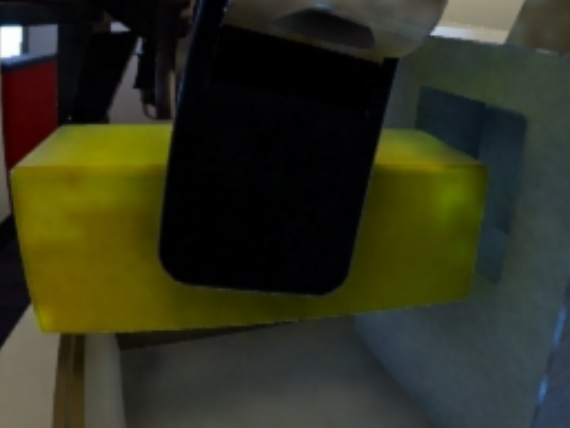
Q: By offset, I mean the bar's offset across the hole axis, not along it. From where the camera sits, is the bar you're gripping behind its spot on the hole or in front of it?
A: Behind

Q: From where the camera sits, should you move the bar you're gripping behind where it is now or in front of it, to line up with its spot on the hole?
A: In front

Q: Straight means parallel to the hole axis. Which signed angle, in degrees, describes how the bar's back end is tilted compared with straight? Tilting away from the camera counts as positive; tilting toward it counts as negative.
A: +6°

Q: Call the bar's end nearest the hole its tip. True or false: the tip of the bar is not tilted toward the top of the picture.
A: True

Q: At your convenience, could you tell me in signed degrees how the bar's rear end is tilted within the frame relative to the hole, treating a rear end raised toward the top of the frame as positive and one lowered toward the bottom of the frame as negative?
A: +3°

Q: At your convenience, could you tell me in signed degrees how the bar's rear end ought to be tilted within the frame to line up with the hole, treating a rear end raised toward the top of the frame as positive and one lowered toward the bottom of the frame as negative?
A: -3°

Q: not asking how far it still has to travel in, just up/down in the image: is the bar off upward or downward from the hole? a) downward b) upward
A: a

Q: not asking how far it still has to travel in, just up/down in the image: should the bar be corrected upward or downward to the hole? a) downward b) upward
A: b
